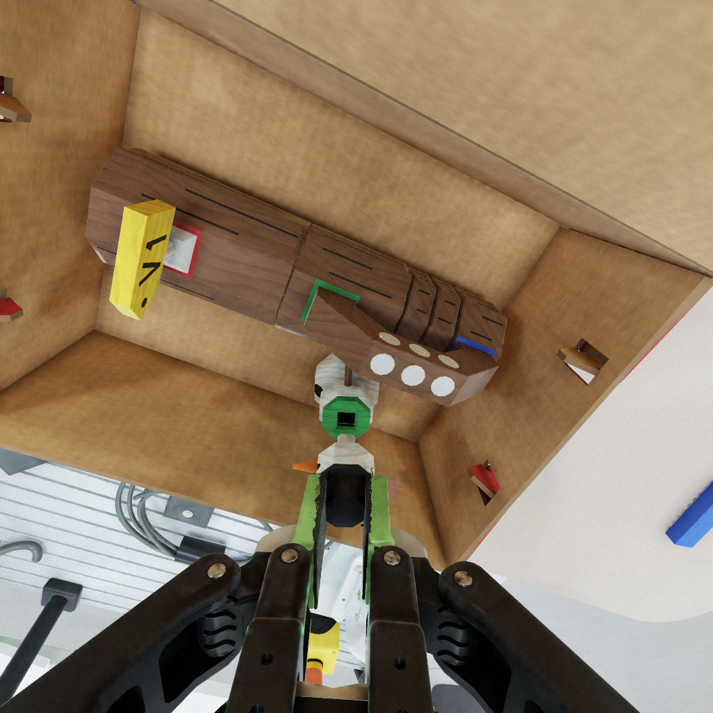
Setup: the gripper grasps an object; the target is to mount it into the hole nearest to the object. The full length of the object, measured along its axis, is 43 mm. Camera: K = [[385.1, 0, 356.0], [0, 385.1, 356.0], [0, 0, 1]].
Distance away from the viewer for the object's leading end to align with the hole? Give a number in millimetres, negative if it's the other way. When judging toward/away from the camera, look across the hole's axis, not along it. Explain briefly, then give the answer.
Leading end at (346, 438), hole at (346, 420)
Gap along the axis ≈ 16.8 mm
Pushed straight in, it lands at (346, 417)
Its miss has a component of 3.9 px toward the viewer
Scale that way ≈ 1.56 px/mm
Offset = 3.9 / 1.56 = 2.5 mm
Final answer: 2.5

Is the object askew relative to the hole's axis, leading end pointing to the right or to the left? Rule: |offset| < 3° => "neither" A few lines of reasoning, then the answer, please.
Leading end at (346, 438)
30 mm back along its center line: (345, 486)
If it were straight, that would be at (345, 485)
The difference has a component of 0.2 px to the left
At about 2.42 px/mm, that's 0.2 / 2.42 = 0.1 mm
Its back end leans asin(0.1 / 30) = 0° that way
Final answer: neither

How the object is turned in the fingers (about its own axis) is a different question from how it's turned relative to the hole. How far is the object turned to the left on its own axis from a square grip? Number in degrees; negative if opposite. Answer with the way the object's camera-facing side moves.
-1

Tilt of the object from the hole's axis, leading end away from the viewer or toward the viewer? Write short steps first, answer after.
Leading end at (346, 438)
30 mm back along its center line: (345, 486)
If it were straight, that would be at (345, 485)
The difference has a component of 1.4 px away from the viewer
At about 1.77 px/mm, that's 1.4 / 1.77 = 0.8 mm
Its back end leans asin(0.8 / 30) = 2° that way, so its leading end points toward the viewer
Final answer: toward
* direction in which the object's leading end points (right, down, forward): [-0.01, -0.49, 0.87]
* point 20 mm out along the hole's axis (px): (345, 446)
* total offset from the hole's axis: 2.5 mm
